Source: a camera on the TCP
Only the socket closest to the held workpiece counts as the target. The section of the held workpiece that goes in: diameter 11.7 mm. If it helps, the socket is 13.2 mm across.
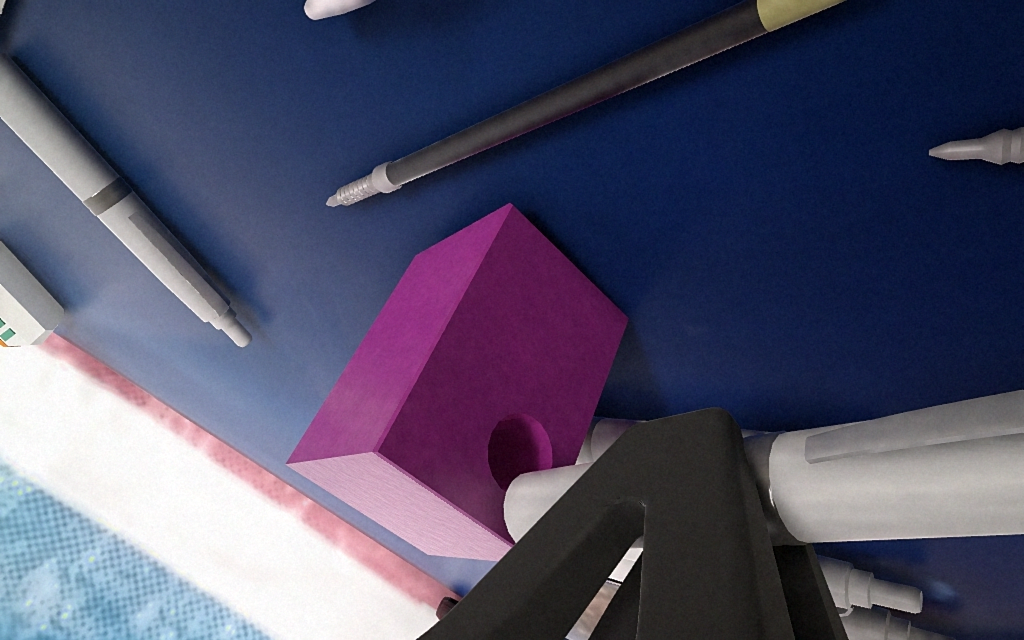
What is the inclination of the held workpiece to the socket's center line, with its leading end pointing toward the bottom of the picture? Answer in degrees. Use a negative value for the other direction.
+4
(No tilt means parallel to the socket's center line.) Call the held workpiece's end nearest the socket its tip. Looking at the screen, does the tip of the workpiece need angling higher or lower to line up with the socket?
Higher
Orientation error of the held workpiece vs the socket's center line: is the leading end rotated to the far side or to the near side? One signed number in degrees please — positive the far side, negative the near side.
-3
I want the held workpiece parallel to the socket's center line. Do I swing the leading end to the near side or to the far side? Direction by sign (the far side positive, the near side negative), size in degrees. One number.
+3
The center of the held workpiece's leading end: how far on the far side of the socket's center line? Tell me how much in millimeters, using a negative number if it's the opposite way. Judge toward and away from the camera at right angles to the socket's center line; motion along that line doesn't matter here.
-0.3
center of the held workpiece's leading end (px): [531, 510]
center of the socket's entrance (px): [521, 454]
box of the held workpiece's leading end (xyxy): [503, 472, 558, 550]
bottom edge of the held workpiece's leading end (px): [535, 550]
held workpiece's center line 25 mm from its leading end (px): [668, 497]
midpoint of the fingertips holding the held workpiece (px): [709, 453]
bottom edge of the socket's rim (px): [523, 498]
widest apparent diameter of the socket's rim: 86 px
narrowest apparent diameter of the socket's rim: 64 px
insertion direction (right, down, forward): [-0.62, 0.21, 0.75]
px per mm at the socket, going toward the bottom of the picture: 6.5
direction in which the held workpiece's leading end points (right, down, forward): [-0.66, 0.27, 0.70]
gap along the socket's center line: 2.2 mm
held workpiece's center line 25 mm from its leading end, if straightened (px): [662, 510]
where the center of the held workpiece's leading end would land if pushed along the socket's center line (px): [522, 510]
